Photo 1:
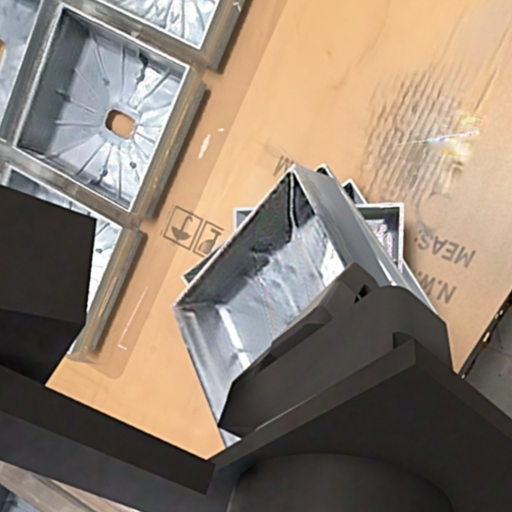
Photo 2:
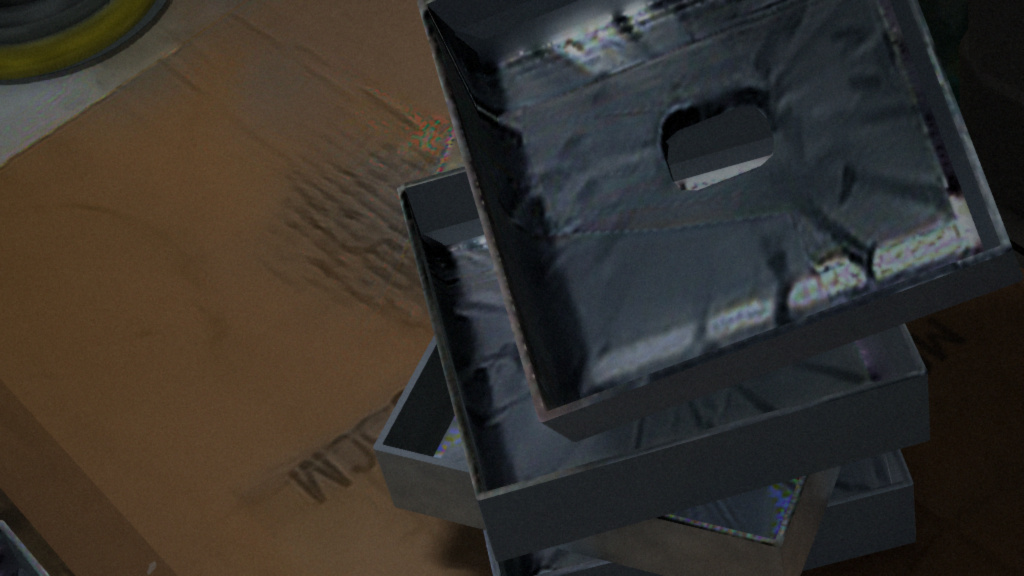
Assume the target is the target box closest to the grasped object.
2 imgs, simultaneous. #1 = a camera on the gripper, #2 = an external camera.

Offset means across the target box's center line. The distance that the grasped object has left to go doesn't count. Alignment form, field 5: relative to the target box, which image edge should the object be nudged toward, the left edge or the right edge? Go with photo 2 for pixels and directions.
Left edge

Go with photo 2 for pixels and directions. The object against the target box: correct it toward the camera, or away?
toward the camera

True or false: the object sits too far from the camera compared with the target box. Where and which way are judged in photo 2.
True

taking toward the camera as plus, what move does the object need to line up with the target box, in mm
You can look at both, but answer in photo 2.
+0.8 mm

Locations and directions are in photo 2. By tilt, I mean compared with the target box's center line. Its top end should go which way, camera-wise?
Away from the camera.

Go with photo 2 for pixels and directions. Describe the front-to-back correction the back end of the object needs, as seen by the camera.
Leaning away from the camera

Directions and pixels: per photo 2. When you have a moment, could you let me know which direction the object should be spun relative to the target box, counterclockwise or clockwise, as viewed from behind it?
Counterclockwise

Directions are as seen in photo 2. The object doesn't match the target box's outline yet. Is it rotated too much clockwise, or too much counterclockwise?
It's rotated too much clockwise.

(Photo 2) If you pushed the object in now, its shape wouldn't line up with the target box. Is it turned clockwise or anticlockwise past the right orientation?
It's turned clockwise past it.

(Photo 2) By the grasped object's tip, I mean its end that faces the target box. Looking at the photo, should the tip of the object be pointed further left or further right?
It should be pointed further left.
